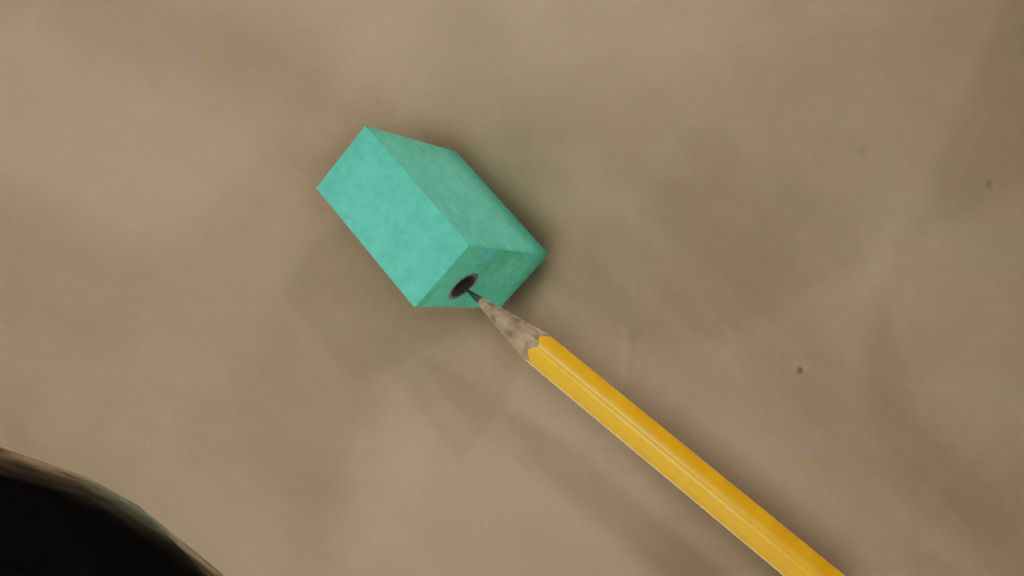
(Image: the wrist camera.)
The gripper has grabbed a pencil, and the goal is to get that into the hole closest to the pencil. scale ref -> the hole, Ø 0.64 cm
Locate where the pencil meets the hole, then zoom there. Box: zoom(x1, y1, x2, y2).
zoom(410, 250, 600, 440)
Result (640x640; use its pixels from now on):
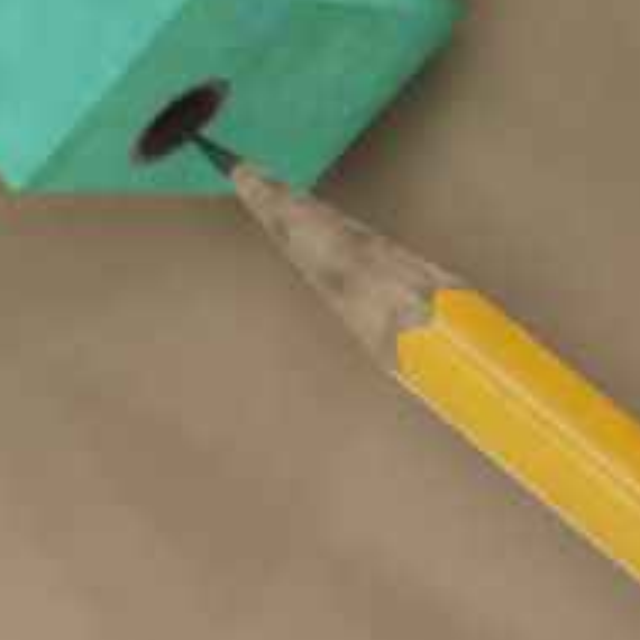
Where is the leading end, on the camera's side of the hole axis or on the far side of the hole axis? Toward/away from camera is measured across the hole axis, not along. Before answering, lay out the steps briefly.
Leading end at [193, 135], hole at [180, 121]
Gap along the axis ≈ 2.0 mm
Pushed straight in, it lands at [173, 112]
Its miss has a component of 11.3 px towards the camera
Scale that way ≈ 5.86 px/mm
Offset = 11.3 / 5.86 = 1.9 mm
Final answer: Camera's side
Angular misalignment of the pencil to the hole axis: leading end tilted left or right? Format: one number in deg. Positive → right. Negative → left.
-9
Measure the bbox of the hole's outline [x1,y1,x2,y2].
[139, 86, 220, 157]
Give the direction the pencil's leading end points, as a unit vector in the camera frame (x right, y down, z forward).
[-0.73, -0.59, 0.35]
